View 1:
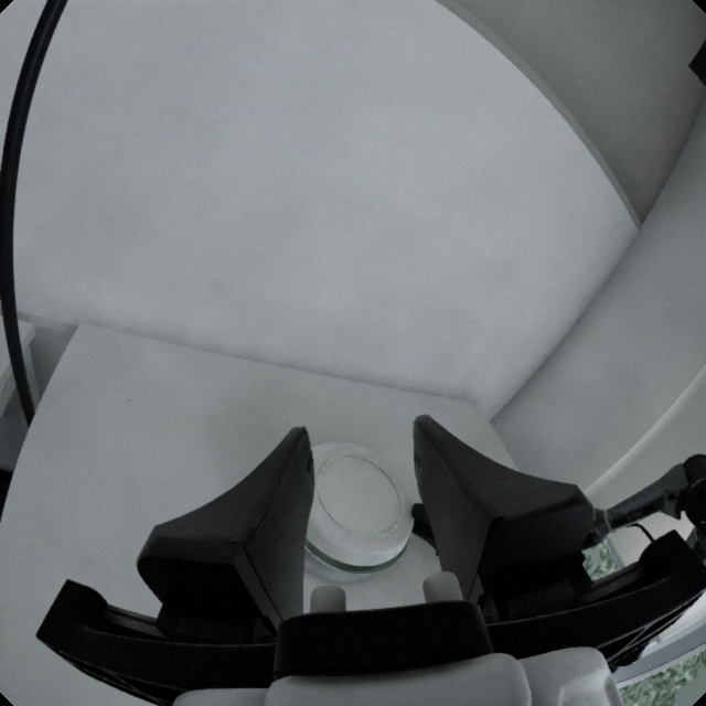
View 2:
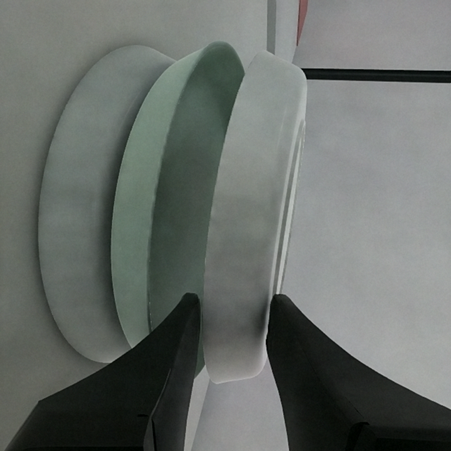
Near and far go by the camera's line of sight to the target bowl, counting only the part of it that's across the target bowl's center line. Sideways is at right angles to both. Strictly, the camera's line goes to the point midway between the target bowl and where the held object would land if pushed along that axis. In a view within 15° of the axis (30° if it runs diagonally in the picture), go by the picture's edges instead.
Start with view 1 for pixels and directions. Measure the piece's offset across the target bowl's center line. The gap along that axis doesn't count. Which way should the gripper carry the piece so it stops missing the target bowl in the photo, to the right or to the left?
It should carry it to the right.

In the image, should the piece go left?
No
